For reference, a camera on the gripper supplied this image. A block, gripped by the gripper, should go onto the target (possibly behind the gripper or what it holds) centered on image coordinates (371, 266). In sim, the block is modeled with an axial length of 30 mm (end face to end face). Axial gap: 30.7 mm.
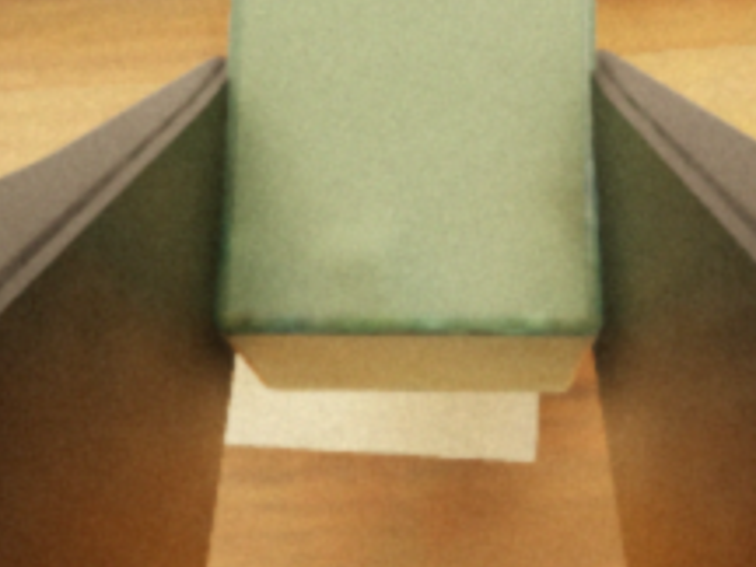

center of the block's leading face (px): (417, 244)
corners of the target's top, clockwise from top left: (209, 82), (551, 96), (541, 460), (183, 443)
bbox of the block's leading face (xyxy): [261, 103, 571, 395]
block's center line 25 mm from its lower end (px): (413, 167)
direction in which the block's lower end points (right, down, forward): [0.03, 0.29, 0.96]
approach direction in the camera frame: [0.02, 0.18, 0.98]
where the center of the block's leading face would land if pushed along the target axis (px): (419, 277)
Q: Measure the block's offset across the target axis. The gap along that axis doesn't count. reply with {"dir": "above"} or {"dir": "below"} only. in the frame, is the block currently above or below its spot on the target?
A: {"dir": "below"}
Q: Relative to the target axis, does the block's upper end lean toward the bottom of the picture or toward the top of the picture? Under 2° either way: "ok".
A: up
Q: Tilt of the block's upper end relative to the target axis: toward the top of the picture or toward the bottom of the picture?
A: up
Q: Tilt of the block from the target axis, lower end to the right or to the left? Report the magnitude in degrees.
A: right, 1°
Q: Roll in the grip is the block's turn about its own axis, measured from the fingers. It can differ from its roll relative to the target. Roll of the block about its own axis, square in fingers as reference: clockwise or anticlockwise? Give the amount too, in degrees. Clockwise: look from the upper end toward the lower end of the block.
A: clockwise, 1°
